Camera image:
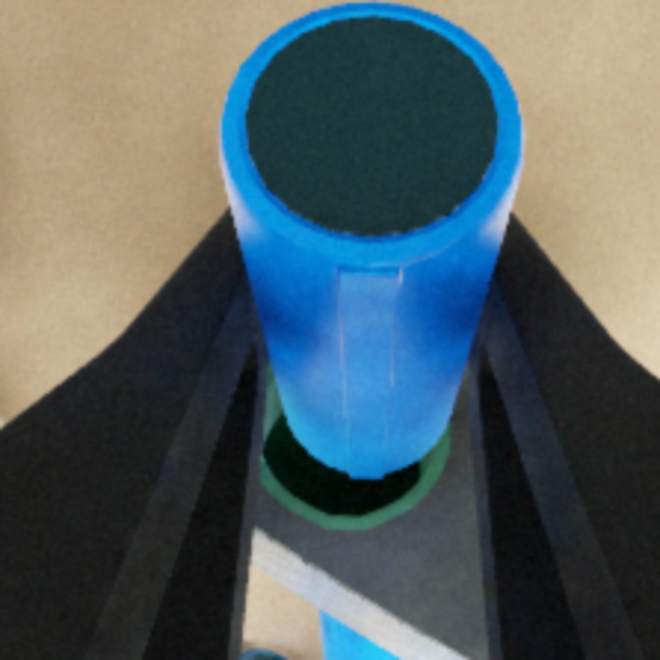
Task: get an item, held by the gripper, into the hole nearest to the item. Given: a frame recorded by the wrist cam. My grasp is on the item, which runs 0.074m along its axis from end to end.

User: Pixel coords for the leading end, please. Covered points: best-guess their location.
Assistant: (367, 399)

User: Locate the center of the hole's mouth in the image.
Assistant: (347, 429)

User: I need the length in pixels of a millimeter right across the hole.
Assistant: 7.7

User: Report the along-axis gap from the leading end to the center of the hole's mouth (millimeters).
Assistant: 1 mm

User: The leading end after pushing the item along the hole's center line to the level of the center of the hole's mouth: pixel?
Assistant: (367, 402)

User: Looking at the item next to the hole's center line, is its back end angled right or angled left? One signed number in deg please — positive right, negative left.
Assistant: -3

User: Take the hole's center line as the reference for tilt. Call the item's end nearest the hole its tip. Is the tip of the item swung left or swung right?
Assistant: It's swung right.

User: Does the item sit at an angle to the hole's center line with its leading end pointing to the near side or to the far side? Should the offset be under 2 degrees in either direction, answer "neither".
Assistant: Far side

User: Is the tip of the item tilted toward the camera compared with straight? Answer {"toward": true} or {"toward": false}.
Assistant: {"toward": false}

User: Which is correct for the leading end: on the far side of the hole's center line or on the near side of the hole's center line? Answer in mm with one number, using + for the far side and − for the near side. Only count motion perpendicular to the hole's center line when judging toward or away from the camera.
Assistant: 4

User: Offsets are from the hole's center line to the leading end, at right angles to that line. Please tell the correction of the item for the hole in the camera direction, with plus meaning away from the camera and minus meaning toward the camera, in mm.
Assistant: -4 mm
